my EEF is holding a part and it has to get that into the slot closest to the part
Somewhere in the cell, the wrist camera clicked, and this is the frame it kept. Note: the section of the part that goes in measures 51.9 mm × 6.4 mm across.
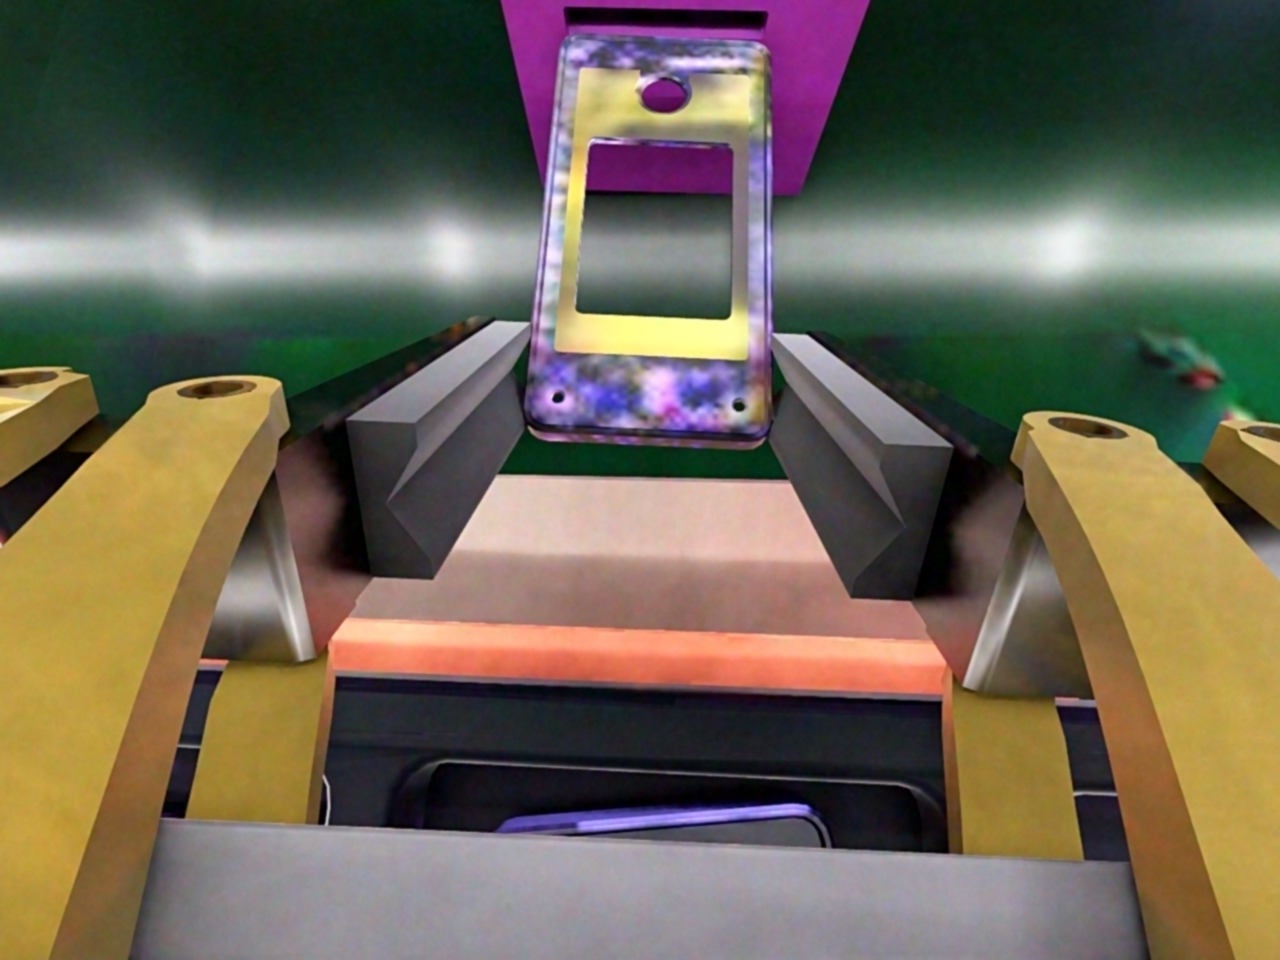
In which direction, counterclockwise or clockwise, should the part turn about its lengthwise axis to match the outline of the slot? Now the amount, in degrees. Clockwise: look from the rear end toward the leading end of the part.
counterclockwise, 1°

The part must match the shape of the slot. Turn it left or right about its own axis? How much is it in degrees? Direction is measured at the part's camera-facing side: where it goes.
left, 1°

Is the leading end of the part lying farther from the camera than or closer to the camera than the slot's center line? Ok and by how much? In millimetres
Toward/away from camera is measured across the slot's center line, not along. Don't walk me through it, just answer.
closer, 4.7 mm

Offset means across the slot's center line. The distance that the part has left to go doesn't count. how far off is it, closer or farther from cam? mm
closer, 4.7 mm
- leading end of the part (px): [665, 47]
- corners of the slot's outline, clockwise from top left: [562, 6], [769, 11], [763, 39], [566, 34]
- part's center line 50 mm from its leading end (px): [658, 219]
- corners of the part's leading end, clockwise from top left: [566, 30], [766, 39], [760, 63], [569, 54]
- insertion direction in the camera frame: [0.03, -0.97, 0.24]
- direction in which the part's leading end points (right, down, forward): [0.05, -0.97, 0.25]
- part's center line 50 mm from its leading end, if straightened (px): [660, 220]
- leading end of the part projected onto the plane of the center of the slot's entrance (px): [666, 5]
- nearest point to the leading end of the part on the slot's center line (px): [664, 64]
